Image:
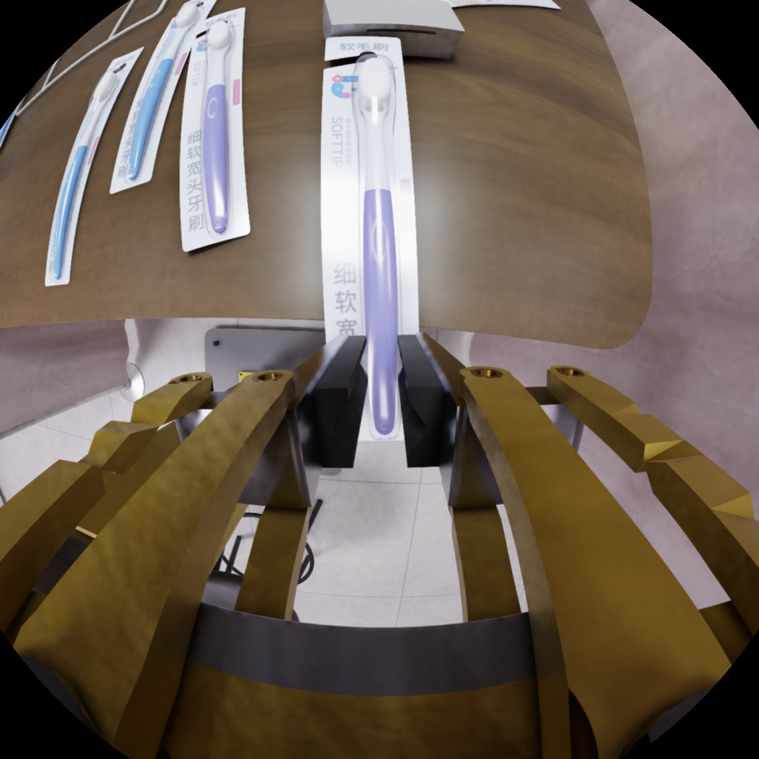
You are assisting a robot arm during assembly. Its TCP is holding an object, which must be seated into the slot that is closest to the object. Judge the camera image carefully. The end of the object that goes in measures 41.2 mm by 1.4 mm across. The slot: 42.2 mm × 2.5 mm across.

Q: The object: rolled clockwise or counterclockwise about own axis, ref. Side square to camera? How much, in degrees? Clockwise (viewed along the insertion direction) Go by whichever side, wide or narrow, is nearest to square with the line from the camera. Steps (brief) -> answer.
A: Across its leading end, its midline runs from (326, 37) to (399, 37)
Square to the camera, that would run from (326, 39) to (399, 36)
So it's rolled about 3° clockwise
Final answer: clockwise, 3 degrees
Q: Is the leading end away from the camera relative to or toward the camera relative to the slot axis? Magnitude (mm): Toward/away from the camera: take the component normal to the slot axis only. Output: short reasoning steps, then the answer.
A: Leading end at (363, 36), slot at (403, 30)
Gap along the axis ≈ 3.7 mm
Pushed straight in, it lands at (362, 33)
Its miss has a component of 7.5 px toward the camera
Scale that way ≈ 1.13 px/mm
Offset = 7.5 / 1.13 = 6.6 mm
Final answer: toward, 6.6 mm
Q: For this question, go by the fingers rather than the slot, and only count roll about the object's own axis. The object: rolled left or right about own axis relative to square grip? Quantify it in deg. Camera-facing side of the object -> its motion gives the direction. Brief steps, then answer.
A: Across its leading end, its midline runs from (326, 37) to (399, 37)
Square in the fingers, that would run from (327, 40) to (399, 35)
So it's rolled about 6° right
Final answer: right, 6 degrees
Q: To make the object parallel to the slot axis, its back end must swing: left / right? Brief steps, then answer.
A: Leading end at (363, 36)
50 mm back along its center line: (364, 93)
If it were straight, that would be at (380, 91)
The difference has a component of 15.4 px left
At about 2.0 px/mm, that's 15.4 / 2.0 = 7.7 mm
Its back end leans asin(7.7 / 50) = 9° that way, so its leading end points right
Final answer: right
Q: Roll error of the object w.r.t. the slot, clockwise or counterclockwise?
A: counterclockwise
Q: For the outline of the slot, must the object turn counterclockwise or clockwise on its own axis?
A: clockwise
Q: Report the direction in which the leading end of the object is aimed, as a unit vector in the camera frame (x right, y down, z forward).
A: [-0.04, -0.97, -0.23]
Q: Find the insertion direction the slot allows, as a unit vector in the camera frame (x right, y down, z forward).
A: [-0.19, -0.96, -0.20]
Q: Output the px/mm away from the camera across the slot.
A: 1.1
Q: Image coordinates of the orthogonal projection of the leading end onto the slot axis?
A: (404, 33)
